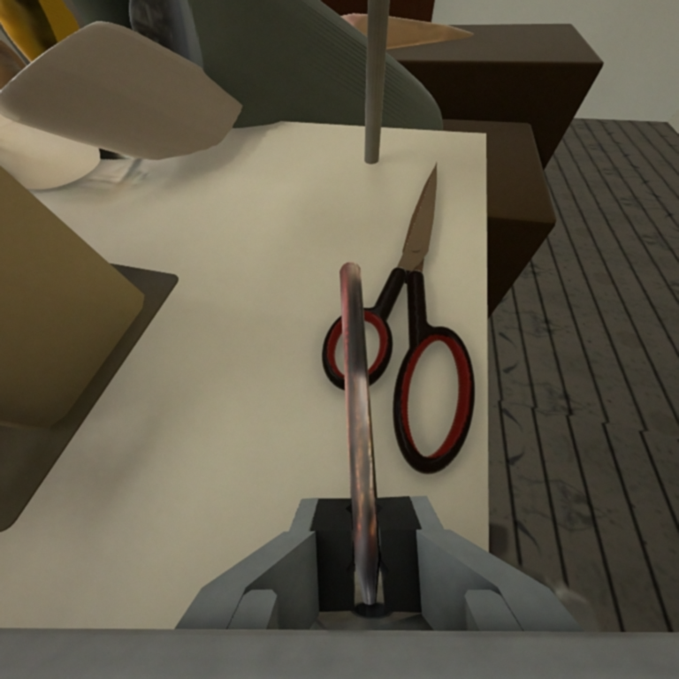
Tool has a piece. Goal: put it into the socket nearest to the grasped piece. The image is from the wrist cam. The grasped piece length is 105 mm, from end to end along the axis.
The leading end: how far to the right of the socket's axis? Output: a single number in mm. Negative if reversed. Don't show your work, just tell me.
-0.3

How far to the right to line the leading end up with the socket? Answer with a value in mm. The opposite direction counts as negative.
+0.3

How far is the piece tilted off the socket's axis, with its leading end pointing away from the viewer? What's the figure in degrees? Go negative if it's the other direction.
+8

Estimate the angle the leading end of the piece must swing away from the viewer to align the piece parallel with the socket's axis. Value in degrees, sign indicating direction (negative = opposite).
-8
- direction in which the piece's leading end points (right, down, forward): [0.04, 0.93, -0.36]

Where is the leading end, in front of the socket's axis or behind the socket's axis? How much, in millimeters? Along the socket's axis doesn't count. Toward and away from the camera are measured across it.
behind, 0.4 mm
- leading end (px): [369, 600]
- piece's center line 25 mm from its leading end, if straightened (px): [363, 490]
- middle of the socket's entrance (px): [371, 609]
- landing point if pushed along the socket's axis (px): [370, 608]
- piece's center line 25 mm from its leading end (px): [363, 492]
